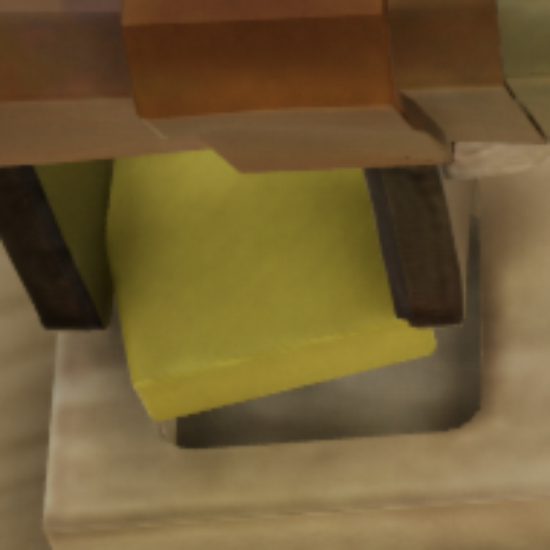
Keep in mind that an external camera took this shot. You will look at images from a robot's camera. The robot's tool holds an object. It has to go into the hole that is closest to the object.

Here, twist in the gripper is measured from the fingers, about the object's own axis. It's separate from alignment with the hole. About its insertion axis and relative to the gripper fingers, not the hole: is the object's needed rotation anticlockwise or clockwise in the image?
clockwise

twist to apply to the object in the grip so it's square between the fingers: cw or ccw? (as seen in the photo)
cw

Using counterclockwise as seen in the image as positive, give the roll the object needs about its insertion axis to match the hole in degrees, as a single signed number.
-11

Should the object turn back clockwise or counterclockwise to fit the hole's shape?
clockwise

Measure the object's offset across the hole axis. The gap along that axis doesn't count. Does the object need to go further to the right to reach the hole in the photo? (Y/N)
Y

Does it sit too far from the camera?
Yes.

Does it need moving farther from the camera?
No.

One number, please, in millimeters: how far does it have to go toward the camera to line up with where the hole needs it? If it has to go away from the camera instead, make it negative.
+1.7 mm

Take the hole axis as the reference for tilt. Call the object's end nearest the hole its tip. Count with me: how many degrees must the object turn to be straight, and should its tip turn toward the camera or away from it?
8 degrees, toward the camera.

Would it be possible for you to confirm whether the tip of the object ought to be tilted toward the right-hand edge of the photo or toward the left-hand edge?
It ought to be tilted toward the left-hand edge.
